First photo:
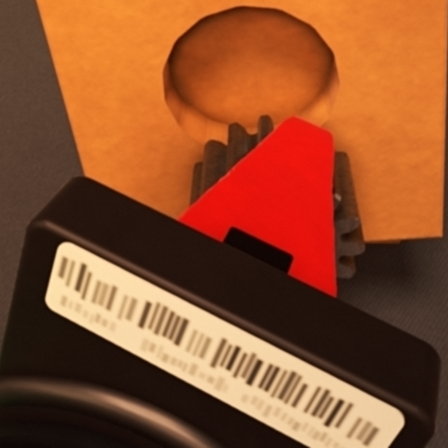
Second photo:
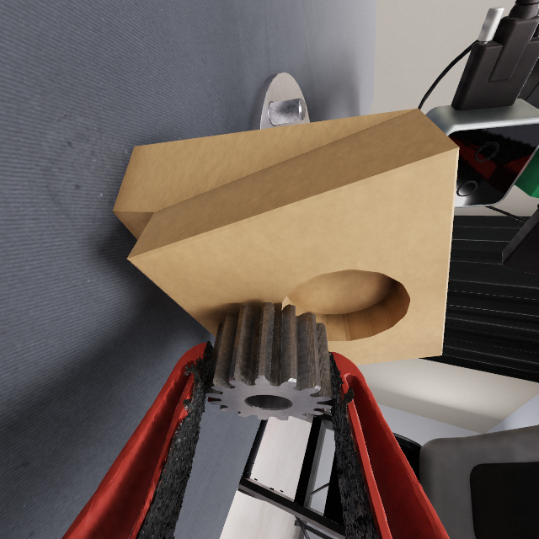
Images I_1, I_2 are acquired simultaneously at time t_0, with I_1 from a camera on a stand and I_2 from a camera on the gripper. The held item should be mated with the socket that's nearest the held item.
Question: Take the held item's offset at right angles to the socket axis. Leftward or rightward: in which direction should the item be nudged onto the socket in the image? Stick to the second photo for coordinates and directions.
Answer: Rightward
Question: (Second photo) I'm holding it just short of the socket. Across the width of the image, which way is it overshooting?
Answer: To the left.
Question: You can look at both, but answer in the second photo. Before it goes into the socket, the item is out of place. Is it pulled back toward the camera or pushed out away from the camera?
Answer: Pushed out
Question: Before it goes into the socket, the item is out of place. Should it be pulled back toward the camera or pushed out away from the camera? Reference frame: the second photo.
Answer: Pulled back
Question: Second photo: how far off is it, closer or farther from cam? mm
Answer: farther, 10.6 mm
